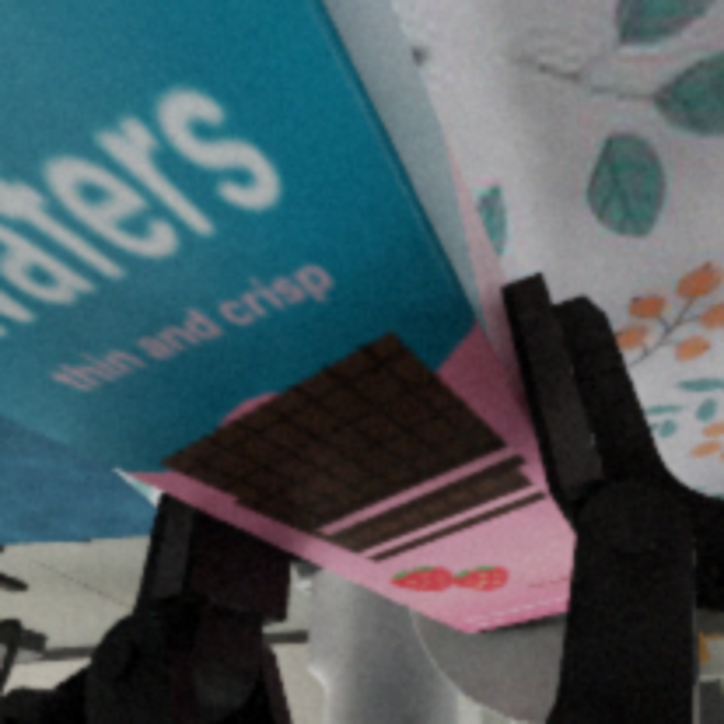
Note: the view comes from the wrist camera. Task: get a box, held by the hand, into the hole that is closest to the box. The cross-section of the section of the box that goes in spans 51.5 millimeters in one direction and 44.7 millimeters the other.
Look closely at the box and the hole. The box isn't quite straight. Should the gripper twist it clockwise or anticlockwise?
clockwise
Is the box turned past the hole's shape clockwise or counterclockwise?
counterclockwise
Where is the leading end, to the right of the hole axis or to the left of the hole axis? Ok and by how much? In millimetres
left, 2 mm
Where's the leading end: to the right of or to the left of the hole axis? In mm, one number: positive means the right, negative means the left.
-2
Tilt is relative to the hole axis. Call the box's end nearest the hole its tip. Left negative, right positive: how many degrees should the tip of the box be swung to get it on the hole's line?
-9.1°
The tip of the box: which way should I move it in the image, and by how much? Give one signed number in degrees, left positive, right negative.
9.1°
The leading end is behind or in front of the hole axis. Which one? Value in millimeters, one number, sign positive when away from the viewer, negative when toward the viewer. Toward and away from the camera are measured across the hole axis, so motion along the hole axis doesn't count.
-5
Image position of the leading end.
(533, 543)
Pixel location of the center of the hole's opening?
(544, 560)
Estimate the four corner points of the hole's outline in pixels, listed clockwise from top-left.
(471, 511), (603, 494), (628, 618), (479, 633)
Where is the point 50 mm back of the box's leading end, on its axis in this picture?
(483, 487)
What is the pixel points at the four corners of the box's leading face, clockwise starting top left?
(451, 500), (593, 460), (633, 597), (468, 634)
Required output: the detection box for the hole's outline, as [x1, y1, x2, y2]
[471, 494, 628, 633]
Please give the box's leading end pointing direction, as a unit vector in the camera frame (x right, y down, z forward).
[0.34, 0.51, 0.79]
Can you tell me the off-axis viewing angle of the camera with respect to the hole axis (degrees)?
16.5°
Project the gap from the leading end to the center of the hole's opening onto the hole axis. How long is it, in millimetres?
Can't tell exactly at this size: roughly 29 to 52 mm. A closer look would settle it.
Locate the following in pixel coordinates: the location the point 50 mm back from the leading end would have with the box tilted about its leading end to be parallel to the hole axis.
(514, 480)
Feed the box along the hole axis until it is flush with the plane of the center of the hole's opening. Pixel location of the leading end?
(543, 575)
